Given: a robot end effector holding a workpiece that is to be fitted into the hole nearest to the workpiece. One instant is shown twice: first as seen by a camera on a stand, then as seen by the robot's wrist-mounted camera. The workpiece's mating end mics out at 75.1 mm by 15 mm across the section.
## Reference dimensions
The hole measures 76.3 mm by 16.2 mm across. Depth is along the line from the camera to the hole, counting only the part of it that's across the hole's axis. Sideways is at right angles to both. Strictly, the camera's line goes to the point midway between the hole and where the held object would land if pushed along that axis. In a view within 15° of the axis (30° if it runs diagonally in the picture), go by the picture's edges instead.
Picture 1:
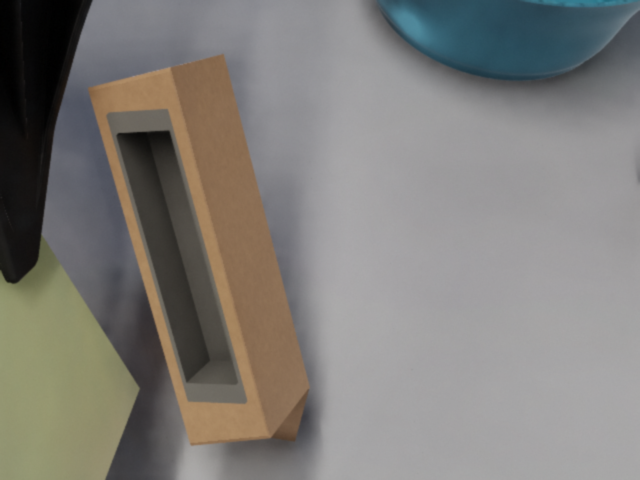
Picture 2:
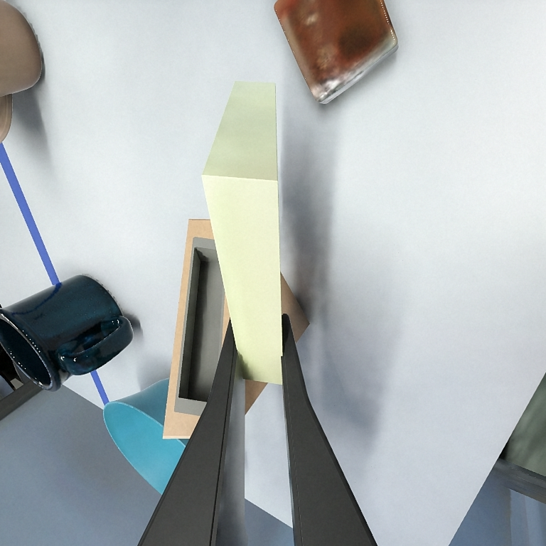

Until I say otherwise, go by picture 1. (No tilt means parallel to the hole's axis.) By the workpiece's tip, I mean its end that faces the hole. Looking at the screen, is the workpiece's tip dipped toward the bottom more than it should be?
No

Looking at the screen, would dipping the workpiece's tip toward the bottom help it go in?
Yes

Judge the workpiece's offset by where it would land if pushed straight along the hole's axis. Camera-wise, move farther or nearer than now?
Nearer

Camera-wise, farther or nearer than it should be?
Farther
